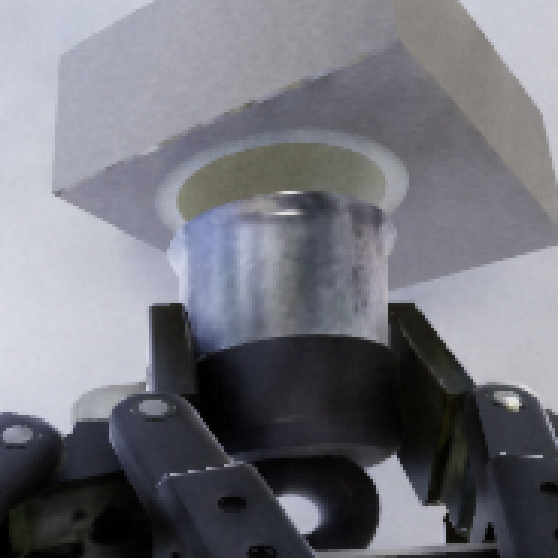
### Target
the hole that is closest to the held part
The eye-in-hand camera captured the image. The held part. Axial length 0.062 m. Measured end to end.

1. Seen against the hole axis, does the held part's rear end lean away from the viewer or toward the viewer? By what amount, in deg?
0 degrees
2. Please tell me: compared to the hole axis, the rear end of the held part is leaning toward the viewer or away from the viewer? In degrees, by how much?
0 degrees
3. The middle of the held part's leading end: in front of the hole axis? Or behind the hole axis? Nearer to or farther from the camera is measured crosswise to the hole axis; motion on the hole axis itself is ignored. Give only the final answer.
In front
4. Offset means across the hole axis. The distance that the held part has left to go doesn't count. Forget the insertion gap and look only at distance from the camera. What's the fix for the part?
Move it away from the camera.
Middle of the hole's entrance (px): (281, 198)
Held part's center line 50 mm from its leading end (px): (296, 513)
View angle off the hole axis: 61 degrees
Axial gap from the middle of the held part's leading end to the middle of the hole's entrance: 18 mm
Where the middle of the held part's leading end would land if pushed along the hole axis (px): (276, 165)
